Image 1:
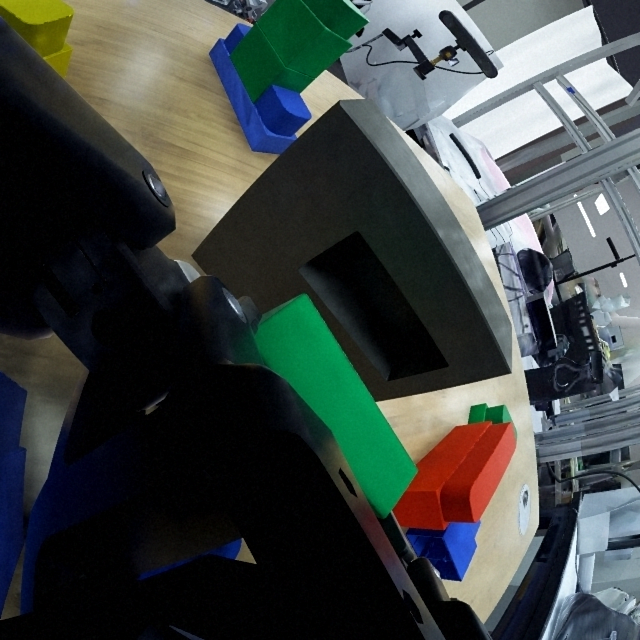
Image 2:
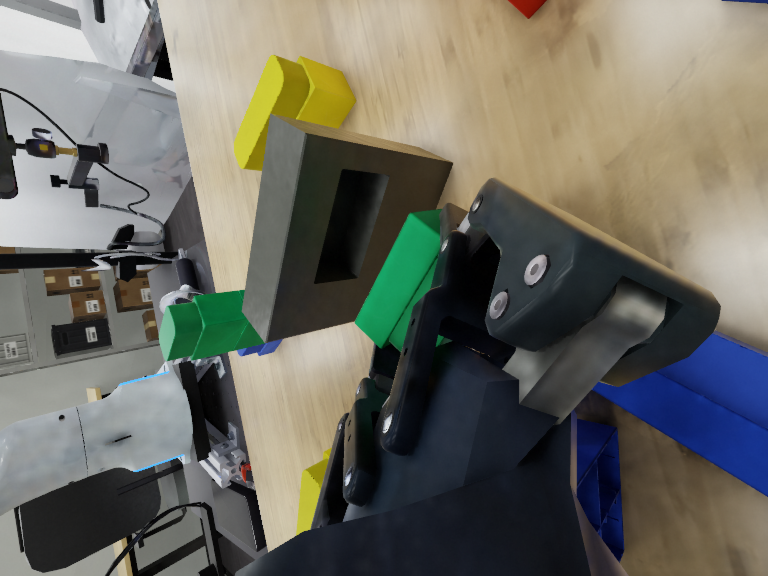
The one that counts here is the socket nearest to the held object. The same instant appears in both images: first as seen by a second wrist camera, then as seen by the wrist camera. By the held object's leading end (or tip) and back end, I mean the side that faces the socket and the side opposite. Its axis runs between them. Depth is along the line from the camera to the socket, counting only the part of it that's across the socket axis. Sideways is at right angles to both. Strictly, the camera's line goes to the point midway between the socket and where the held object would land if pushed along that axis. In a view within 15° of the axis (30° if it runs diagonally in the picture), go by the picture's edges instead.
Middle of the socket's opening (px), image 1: [375, 318]
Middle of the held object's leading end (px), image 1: [335, 396]
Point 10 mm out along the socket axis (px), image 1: [366, 334]
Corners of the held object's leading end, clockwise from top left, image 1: [253, 319], [305, 291], [419, 471], [353, 460]
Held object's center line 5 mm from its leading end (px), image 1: [324, 407]
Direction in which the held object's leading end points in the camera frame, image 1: [0.63, -0.52, 0.58]
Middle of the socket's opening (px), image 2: [351, 230]
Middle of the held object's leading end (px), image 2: [398, 267]
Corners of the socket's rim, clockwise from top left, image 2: [342, 168], [390, 175], [358, 278], [313, 284]
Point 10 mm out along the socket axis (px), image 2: [362, 239]
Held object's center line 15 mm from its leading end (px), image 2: [422, 287]
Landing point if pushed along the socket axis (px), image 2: [350, 230]
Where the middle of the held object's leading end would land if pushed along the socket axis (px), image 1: [376, 317]
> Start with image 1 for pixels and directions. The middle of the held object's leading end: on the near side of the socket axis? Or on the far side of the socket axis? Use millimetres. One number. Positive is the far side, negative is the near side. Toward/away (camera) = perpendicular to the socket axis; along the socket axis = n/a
-0.5
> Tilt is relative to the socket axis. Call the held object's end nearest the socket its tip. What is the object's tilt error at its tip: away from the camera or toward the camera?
The tip is off by 3° toward the camera.
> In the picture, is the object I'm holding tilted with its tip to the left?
No
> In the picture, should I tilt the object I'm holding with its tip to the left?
Yes
